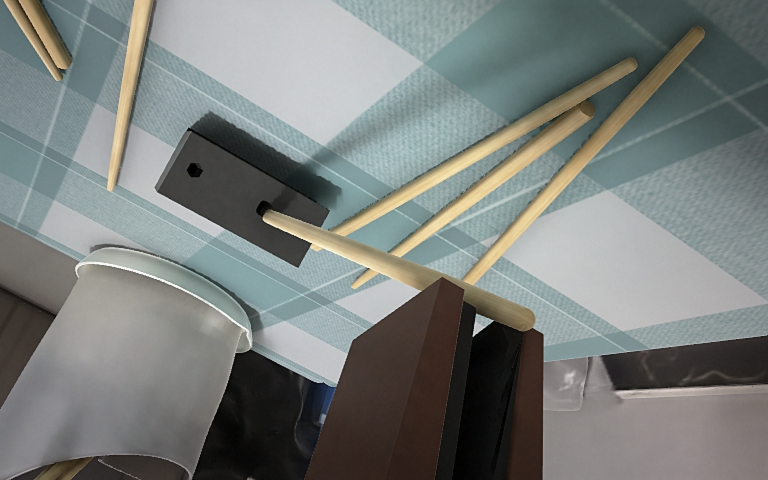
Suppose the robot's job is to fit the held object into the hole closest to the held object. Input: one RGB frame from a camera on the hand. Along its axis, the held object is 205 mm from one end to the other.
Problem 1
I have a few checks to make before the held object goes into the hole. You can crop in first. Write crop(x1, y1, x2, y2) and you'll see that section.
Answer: crop(220, 170, 320, 270)
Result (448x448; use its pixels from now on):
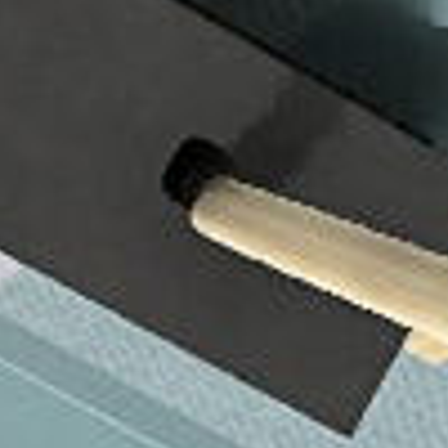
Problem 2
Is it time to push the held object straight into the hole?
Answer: No. Shift the held object 1 mm to the left and 3 mm toward the top of the picture. Then guide it straight in.
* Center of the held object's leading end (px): (224, 210)
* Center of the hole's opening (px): (202, 176)
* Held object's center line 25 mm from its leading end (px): (281, 233)
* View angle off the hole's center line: 11°
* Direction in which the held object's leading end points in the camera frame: [-0.31, -0.10, 0.95]
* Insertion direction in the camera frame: [-0.30, -0.12, 0.95]
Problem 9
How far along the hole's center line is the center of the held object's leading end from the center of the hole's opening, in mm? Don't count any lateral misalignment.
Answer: Hard to tell from nearly end-on: about 0 to 10 mm. A look from the side would help.
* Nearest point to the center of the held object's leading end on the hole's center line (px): (208, 179)
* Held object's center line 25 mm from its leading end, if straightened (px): (278, 242)
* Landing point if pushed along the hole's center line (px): (218, 207)
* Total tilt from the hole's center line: 2°
